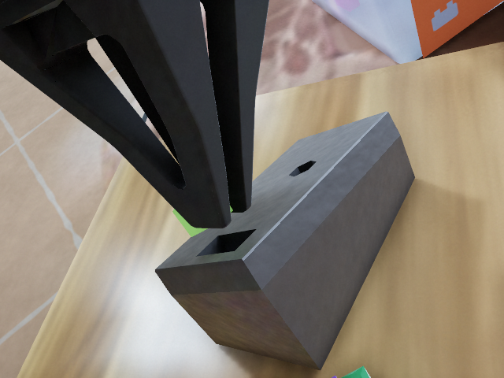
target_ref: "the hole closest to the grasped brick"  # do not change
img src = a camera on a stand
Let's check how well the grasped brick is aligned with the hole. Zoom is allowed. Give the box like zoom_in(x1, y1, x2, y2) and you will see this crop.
zoom_in(180, 190, 280, 290)
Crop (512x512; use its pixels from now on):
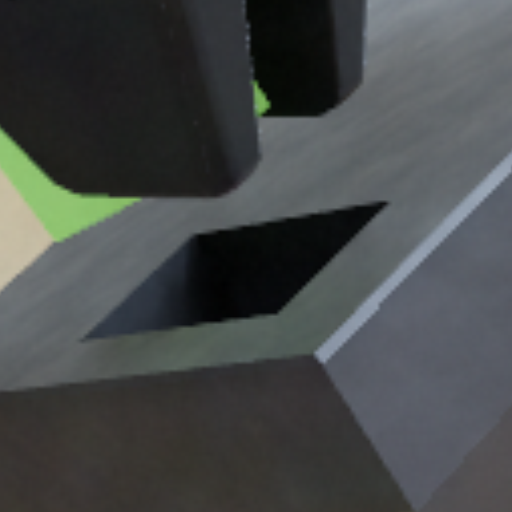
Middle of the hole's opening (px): (232, 272)
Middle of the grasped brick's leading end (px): (165, 171)
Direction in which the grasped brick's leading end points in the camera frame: [0.58, 0.81, 0.10]
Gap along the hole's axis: 6.8 mm
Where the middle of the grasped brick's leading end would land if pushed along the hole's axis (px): (224, 264)
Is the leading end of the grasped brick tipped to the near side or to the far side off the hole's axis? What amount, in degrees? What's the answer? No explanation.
9° to the near side
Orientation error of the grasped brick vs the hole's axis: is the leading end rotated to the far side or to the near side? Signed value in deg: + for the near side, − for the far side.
+9
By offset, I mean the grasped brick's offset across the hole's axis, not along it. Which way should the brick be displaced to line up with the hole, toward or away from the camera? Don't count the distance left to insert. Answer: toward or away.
toward
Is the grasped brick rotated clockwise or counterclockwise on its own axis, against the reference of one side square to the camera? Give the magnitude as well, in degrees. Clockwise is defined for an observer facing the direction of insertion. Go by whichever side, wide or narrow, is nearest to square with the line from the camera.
33° counterclockwise
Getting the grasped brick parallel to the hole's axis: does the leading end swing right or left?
Left
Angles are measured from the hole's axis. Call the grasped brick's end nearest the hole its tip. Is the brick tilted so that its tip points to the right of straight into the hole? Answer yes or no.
yes
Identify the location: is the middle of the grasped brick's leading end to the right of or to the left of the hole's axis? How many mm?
0.1 mm left
